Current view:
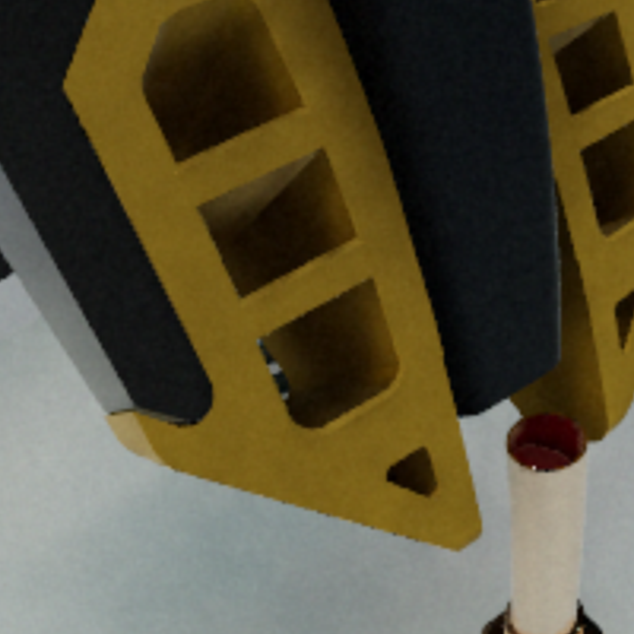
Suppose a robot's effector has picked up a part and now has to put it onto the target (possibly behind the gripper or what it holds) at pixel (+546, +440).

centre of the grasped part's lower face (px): (473, 354)
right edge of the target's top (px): (589, 437)
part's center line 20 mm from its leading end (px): (449, 177)
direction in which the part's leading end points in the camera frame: [0.33, 0.73, 0.60]
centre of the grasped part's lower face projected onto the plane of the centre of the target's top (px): (481, 424)
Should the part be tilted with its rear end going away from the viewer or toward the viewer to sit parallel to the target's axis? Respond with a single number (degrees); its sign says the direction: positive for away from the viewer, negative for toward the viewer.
2
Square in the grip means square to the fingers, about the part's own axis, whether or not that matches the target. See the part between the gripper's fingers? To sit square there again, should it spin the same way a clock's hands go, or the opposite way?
It should spin the opposite way to a clock's hands, by 3°.
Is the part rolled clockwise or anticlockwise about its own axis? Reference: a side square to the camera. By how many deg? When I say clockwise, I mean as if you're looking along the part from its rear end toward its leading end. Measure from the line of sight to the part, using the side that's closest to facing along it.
anticlockwise, 36°
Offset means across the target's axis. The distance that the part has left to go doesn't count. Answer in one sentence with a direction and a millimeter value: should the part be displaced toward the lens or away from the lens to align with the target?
It should be displaced 3.2 mm toward the lens.
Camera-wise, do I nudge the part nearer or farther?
nearer
